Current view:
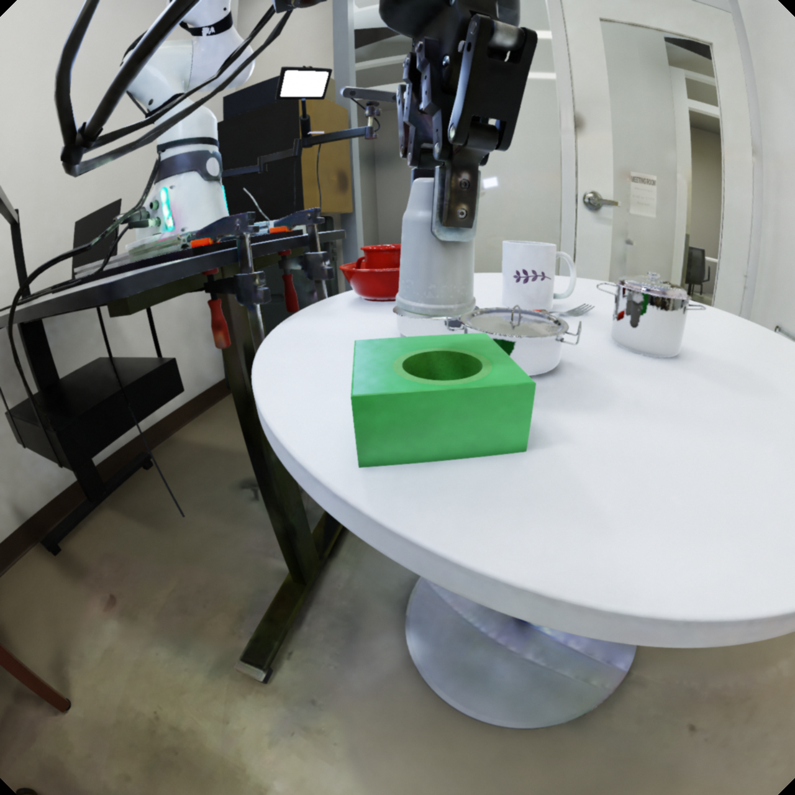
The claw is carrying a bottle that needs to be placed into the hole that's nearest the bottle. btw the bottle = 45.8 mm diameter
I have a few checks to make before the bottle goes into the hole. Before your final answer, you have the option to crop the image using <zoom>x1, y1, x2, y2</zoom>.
<zoom>320, 200, 520, 400</zoom>
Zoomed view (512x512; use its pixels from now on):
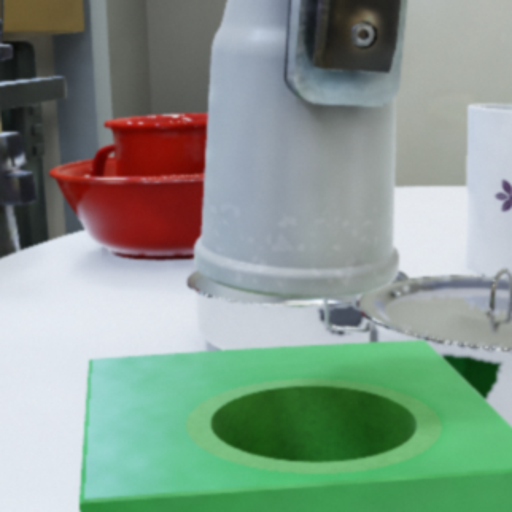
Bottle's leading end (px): (296, 267)
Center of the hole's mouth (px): (313, 420)
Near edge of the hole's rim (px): (314, 462)
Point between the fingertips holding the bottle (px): (306, 93)
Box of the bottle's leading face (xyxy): [194, 241, 397, 300]
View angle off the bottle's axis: 73.4°
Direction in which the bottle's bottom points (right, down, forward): [0.00, 0.86, 0.51]

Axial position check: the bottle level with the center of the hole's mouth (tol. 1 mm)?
No
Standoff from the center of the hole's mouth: 33 mm
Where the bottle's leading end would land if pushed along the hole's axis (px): (297, 406)

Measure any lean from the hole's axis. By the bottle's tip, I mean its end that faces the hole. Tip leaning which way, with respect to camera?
Away from the camera.

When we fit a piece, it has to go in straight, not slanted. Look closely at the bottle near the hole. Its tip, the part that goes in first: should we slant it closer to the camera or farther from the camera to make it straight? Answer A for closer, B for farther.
A

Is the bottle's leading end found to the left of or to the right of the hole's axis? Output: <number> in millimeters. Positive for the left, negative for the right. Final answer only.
4

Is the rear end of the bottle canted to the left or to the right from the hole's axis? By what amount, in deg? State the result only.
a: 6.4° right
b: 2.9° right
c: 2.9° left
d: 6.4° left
b

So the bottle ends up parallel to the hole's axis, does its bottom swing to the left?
No

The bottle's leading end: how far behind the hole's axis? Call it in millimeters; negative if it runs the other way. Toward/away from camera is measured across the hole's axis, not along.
9

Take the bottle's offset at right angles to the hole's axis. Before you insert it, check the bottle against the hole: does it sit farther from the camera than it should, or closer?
Farther
